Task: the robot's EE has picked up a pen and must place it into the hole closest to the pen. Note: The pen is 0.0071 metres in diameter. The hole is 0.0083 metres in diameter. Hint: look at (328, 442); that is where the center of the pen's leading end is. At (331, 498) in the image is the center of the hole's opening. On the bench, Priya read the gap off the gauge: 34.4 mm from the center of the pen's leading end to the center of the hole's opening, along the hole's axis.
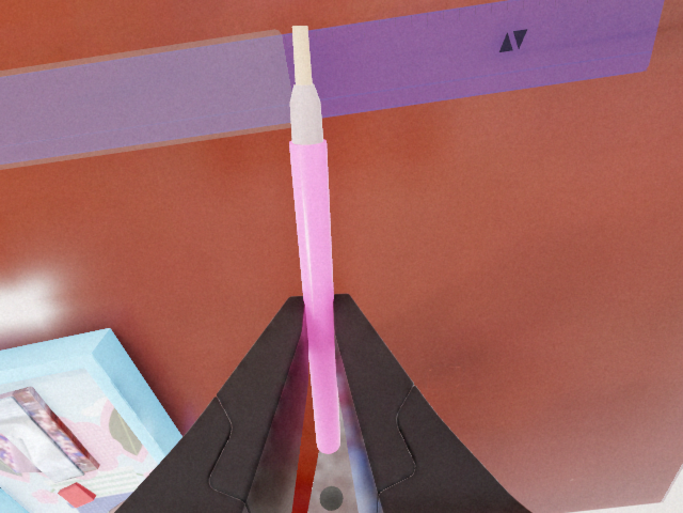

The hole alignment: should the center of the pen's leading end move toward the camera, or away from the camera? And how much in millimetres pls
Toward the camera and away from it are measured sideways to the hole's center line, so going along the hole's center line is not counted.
2.6 mm away
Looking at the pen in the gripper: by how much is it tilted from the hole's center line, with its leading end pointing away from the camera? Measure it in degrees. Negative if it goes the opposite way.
-1.0
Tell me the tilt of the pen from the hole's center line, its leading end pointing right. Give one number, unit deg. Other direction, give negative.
0.8
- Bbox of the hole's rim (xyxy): [319, 486, 343, 510]
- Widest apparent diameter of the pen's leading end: 24 px
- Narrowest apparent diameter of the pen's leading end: 21 px
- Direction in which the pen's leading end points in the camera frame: [0.03, 0.88, 0.47]
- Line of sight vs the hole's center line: 28.5 deg
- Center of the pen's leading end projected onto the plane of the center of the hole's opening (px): (331, 506)
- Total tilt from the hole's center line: 1.3 deg
